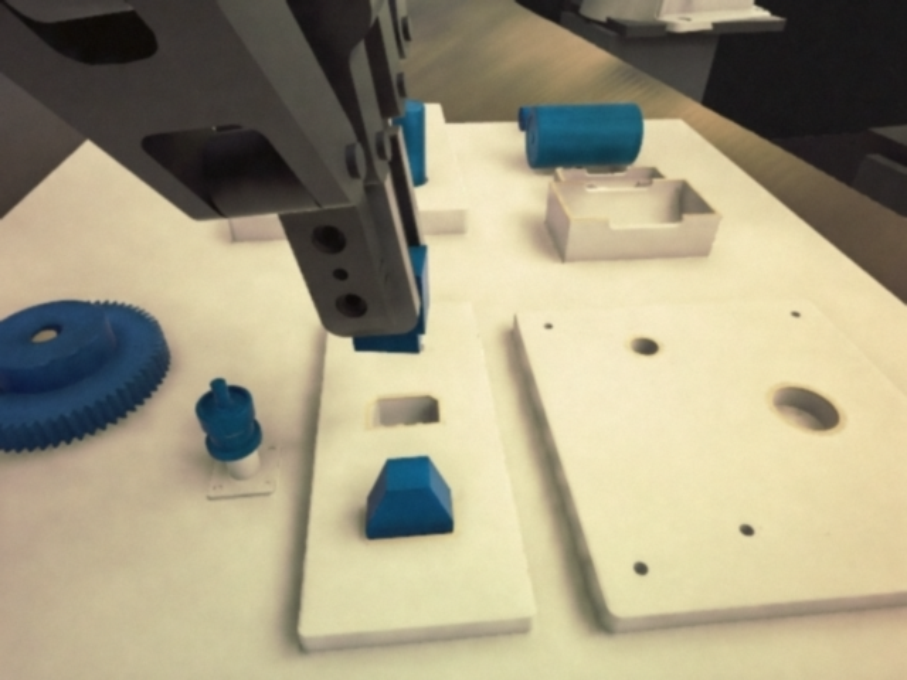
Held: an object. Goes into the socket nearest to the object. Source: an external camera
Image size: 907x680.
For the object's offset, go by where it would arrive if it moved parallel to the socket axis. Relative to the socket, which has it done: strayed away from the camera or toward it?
toward

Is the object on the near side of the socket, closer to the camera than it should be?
Yes

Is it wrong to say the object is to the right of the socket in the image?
Yes

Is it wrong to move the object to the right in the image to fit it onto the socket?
No

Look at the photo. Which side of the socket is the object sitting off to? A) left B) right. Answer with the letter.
A

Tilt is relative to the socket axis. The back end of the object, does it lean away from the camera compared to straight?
No

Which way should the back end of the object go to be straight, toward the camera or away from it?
Away from the camera, by 4°.

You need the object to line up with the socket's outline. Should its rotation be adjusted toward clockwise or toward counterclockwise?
It should be adjusted toward counterclockwise.
